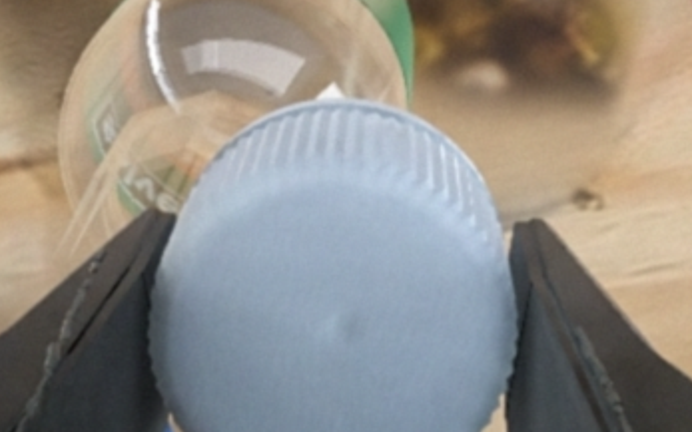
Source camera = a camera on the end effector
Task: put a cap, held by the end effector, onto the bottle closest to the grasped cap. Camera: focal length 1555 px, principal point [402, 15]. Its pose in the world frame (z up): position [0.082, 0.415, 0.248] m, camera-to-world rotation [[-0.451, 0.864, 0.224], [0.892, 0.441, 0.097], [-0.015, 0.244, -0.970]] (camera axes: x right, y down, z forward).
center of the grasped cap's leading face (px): [340, 255]
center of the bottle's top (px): [180, 270]
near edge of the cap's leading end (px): [382, 102]
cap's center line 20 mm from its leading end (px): [332, 329]
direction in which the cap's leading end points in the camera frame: [-0.01, -0.16, 0.99]
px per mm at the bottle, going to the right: 9.7
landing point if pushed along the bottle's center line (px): [344, 229]
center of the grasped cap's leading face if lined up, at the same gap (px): [170, 297]
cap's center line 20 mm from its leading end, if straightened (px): [328, 347]

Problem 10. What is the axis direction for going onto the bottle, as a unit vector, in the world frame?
[0.00, 0.00, -1.00]

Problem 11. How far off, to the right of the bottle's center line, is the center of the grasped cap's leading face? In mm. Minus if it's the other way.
15

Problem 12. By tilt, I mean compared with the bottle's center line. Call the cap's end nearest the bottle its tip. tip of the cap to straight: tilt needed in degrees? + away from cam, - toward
-5°

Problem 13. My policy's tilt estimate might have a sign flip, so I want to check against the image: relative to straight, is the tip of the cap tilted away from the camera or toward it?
The tip is tilted away from the camera.

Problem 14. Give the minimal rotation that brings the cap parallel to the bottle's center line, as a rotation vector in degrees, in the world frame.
[-1, 5, 0]

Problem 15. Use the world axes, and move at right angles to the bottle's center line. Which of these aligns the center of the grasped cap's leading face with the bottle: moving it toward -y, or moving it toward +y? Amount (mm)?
-y, 13 mm

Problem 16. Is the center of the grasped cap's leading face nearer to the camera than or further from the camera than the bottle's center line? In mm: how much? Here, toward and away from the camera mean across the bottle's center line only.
nearer, 9 mm

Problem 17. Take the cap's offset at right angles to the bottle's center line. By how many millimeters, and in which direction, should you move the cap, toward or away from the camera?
9 mm away from the camera
